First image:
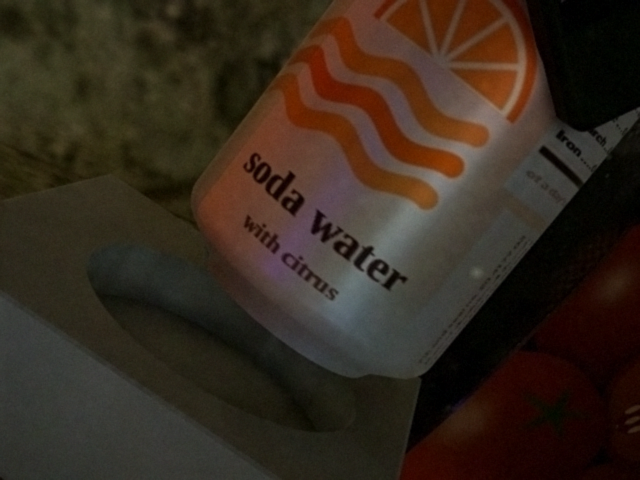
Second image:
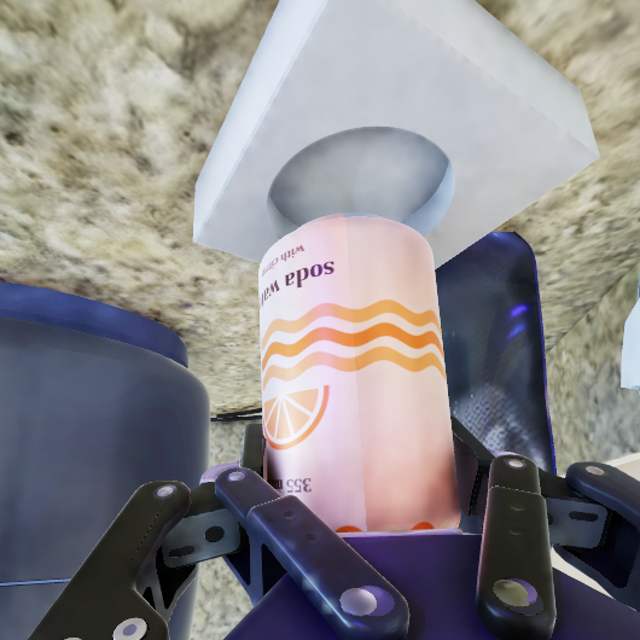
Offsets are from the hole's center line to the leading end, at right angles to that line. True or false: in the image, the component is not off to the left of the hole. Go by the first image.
True
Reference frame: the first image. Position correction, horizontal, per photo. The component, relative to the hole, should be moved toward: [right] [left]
Left
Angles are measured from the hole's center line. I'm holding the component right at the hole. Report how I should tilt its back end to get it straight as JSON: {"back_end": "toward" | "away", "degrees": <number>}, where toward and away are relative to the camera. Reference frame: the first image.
{"back_end": "toward", "degrees": 4}
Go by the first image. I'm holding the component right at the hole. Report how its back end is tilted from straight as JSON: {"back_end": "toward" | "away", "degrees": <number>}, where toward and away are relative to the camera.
{"back_end": "away", "degrees": 4}
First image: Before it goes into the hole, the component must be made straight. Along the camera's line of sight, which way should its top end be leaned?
Toward the camera
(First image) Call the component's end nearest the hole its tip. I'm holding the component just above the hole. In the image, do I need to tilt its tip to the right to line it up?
Yes
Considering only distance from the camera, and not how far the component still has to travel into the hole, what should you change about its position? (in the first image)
Move it farther from the camera
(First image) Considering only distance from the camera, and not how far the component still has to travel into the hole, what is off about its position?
It is too close to the camera
